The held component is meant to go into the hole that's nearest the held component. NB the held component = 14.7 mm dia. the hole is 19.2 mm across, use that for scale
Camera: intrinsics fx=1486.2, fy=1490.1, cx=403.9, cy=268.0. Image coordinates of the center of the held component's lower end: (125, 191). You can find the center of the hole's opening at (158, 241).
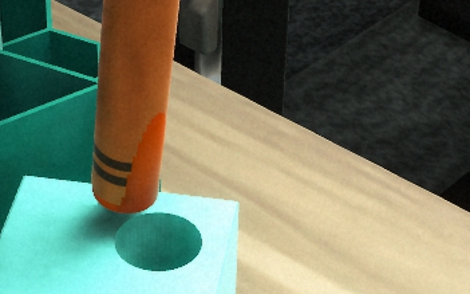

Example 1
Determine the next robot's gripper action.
Swing the held component's rear end 5° to the left and 4° further from the camera, pivoting on its bottom. Shift the held component 7.0 mm to the right and 8.0 mm nearer to the camera. Then push it straight in.

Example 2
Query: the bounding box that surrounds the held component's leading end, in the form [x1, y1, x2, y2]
[91, 169, 158, 215]

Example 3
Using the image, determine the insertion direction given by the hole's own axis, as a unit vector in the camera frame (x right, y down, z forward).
[-0.10, 0.72, 0.68]

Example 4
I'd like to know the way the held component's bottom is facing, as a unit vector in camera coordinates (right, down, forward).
[-0.20, 0.68, 0.71]

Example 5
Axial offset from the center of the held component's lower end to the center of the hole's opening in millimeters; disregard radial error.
7.6 mm

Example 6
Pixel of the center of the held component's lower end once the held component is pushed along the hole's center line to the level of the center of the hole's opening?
(126, 217)

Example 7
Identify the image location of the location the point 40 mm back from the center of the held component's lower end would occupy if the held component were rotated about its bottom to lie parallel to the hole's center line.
(120, 40)

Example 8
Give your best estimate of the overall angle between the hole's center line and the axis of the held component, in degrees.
6°
